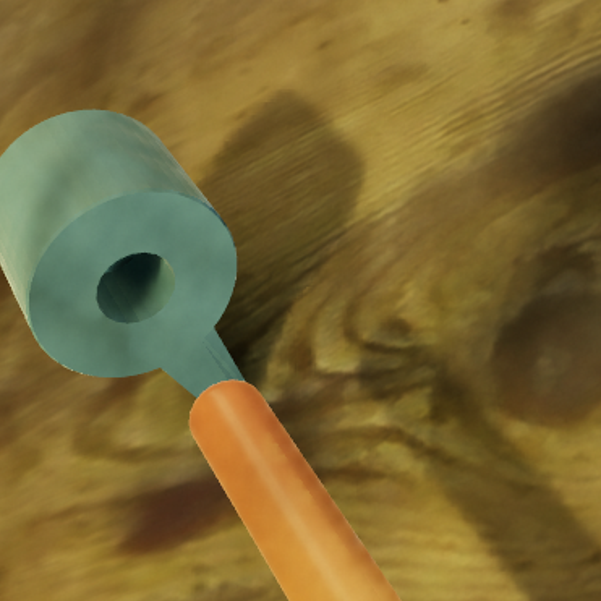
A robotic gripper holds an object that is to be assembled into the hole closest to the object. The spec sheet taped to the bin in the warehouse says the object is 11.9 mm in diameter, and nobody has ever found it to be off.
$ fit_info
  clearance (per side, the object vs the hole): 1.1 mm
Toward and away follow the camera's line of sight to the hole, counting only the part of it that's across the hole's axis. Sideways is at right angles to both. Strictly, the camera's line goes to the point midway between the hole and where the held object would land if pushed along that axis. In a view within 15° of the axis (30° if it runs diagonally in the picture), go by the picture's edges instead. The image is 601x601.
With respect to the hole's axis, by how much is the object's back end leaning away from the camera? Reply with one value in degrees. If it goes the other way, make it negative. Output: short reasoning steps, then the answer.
Leading end at [220, 404]
30 mm back along its center line: [304, 537]
If it were straight, that would be at [303, 536]
The difference has a component of 1.7 px further from the camera
At about 4.73 px/mm, that's 1.7 / 4.73 = 0.4 mm
Its back end leans asin(0.4 / 30) = 1° that way, so its leading end points nearer to the camera
=> 1
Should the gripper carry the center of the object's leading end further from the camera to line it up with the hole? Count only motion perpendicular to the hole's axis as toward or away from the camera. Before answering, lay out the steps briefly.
Leading end at [220, 404], hole at [136, 288]
Gap along the axis ≈ 32.4 mm
Pushed straight in, it lands at [150, 293]
Its miss has a component of 11.4 px further from the camera
Scale that way ≈ 4.61 px/mm
Offset = 11.4 / 4.61 = 2.5 mm
=> No
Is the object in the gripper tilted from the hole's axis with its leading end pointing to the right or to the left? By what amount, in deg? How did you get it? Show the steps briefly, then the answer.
Leading end at [220, 404]
30 mm back along its center line: [304, 537]
If it were straight, that would be at [303, 536]
The difference has a component of 0.4 px to the right
At about 7.5 px/mm, that's 0.4 / 7.5 = 0.1 mm
Its back end leans asin(0.1 / 30) = 0° that way
=> 0 degrees
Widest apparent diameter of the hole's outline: 83 px
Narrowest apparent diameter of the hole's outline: 65 px
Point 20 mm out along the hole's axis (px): [176, 353]
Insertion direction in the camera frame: [-0.42, -0.51, 0.75]
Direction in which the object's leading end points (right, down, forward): [-0.42, -0.52, 0.74]
